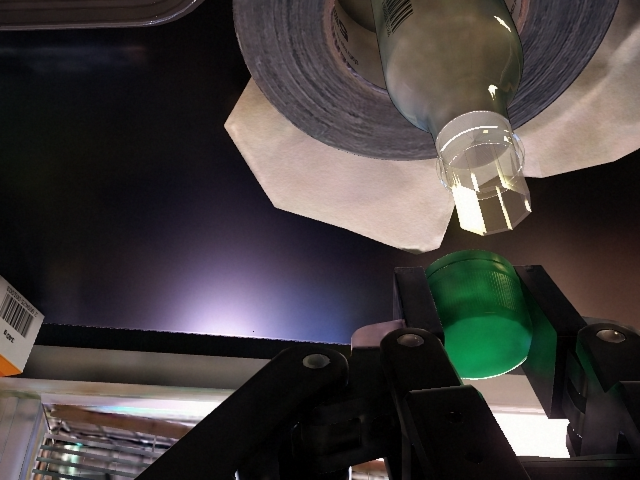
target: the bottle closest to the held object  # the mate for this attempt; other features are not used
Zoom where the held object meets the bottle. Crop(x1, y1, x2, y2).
crop(280, 190, 530, 440)
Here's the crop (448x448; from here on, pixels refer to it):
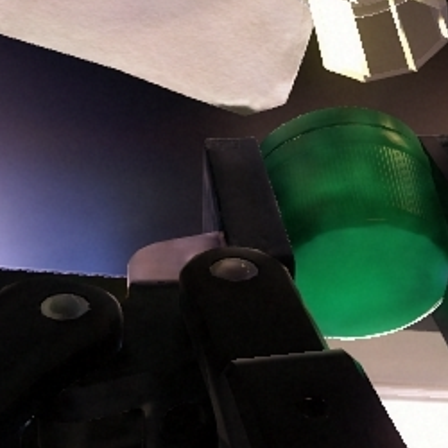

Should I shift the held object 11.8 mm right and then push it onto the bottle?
Not yet. Swing the held object's tail end 9° farther from the camera, pivoting on its leading end. Then make that move, and slide it straight on.
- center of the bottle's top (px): (383, 37)
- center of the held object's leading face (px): (334, 171)
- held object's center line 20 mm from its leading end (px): (359, 279)
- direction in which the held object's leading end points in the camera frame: [0.02, -0.65, 0.76]
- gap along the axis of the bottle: 22.3 mm
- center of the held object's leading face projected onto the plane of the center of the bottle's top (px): (308, 57)
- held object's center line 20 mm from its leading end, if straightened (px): (362, 292)
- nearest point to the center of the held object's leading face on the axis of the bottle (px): (417, 151)
